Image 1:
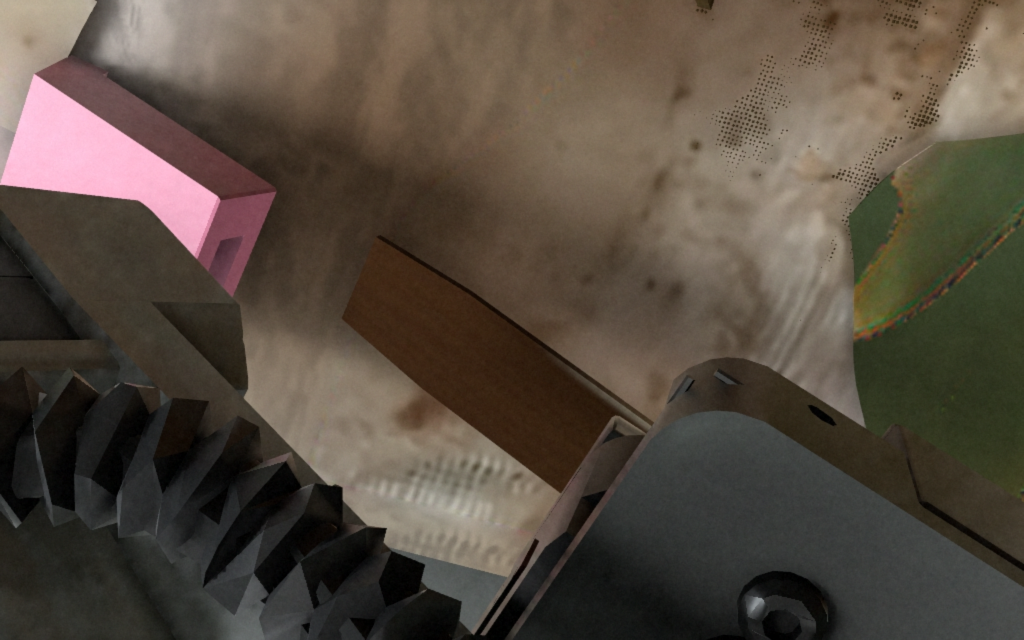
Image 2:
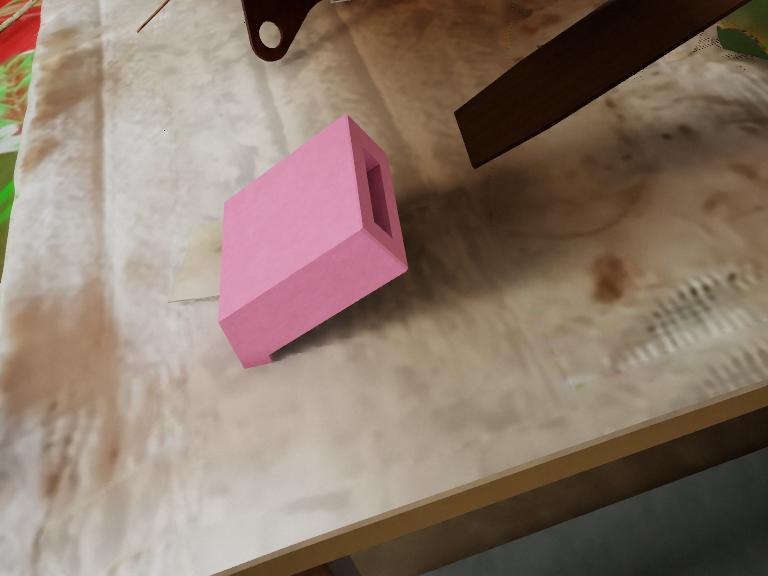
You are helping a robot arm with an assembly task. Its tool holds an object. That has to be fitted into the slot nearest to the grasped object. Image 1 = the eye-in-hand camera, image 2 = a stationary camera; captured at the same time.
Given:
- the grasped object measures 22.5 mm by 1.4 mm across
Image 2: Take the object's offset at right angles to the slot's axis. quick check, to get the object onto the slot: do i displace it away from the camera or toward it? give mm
toward the camera, 20.0 mm
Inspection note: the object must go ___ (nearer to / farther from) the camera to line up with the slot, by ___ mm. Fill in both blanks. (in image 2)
Nearer to, 20.0 mm
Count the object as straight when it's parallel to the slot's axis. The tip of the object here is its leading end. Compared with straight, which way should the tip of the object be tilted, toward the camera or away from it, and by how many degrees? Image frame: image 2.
Toward the camera, 2.8°
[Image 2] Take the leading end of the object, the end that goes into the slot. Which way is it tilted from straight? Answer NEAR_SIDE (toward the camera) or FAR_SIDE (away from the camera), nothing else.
FAR_SIDE
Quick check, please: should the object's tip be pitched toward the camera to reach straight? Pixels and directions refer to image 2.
Yes
